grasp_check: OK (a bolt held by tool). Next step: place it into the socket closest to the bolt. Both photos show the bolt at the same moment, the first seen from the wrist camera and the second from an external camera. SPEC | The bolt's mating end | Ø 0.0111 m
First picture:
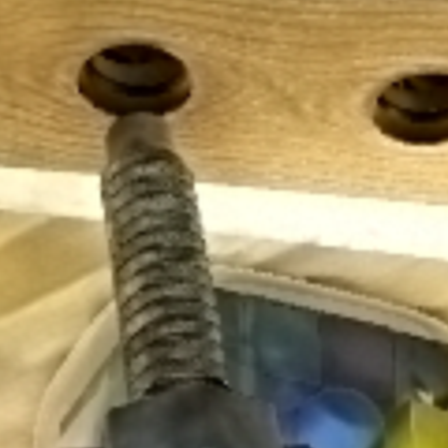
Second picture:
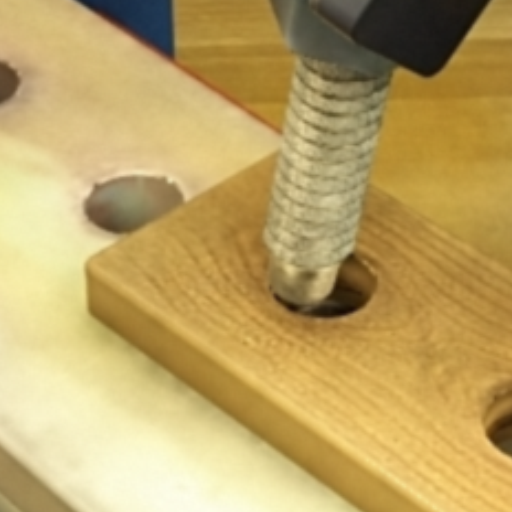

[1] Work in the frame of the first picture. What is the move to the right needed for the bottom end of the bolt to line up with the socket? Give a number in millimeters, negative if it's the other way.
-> -0.5
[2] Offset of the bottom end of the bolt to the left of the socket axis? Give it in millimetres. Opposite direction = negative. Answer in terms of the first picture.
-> -0.5
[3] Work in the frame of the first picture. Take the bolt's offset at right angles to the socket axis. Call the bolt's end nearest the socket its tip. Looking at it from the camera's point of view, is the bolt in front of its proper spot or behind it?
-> behind
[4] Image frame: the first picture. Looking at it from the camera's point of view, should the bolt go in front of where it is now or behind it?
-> front
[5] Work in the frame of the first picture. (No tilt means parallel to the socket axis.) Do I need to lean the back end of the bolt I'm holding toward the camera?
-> No.
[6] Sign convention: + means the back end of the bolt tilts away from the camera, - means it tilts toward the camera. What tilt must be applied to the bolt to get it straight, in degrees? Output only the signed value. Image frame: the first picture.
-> +2
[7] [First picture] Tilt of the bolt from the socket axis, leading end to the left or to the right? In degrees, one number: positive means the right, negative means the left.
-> -8
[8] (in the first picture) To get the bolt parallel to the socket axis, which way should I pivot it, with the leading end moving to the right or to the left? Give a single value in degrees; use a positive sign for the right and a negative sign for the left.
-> 8
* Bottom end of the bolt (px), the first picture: (138, 132)
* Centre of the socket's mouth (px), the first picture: (135, 83)
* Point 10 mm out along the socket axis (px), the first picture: (133, 148)
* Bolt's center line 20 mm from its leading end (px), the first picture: (159, 265)
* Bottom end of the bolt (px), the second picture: (299, 284)
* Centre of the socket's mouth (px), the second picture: (323, 282)
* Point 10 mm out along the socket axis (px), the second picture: (324, 221)
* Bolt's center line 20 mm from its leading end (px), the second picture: (323, 165)
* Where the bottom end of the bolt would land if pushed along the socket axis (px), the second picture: (299, 303)
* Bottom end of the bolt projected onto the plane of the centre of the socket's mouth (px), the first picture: (138, 111)
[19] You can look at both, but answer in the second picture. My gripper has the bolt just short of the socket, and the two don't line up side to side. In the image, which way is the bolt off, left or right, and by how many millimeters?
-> Left, 3.0 mm
